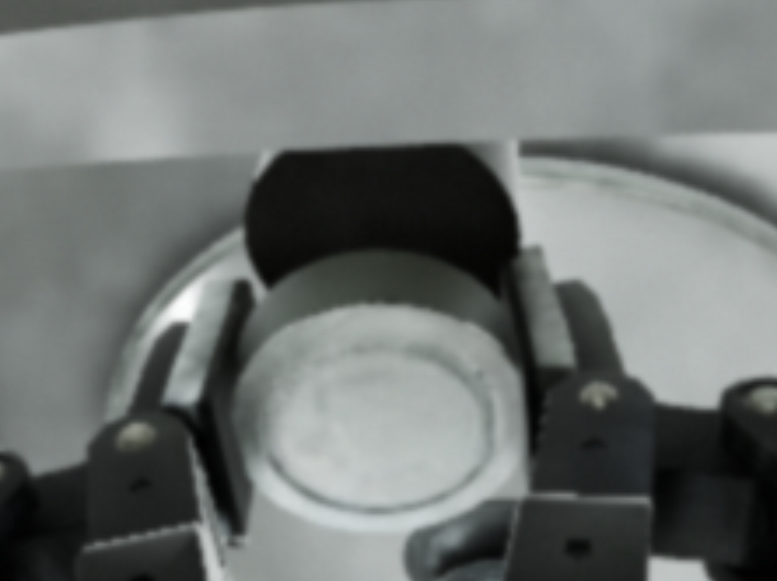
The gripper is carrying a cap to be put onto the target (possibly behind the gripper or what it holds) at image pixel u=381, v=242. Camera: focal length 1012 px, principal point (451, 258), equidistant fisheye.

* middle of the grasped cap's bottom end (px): (378, 370)
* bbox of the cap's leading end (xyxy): [237, 250, 518, 471]
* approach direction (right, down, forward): [0.03, -0.61, 0.79]
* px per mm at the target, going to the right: 7.0
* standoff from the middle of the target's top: 12.7 mm
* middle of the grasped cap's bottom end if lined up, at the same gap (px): (372, 299)
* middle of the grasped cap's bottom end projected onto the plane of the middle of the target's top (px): (385, 312)

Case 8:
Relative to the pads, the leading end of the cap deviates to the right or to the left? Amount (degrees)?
1° left

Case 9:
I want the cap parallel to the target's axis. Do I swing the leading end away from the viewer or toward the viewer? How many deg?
6° toward

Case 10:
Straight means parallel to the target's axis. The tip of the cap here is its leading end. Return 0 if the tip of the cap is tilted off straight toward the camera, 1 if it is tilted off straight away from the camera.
1

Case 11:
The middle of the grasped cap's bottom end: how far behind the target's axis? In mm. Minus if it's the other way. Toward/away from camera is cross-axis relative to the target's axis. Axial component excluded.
12.9

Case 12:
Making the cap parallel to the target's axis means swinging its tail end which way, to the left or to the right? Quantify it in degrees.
6° left
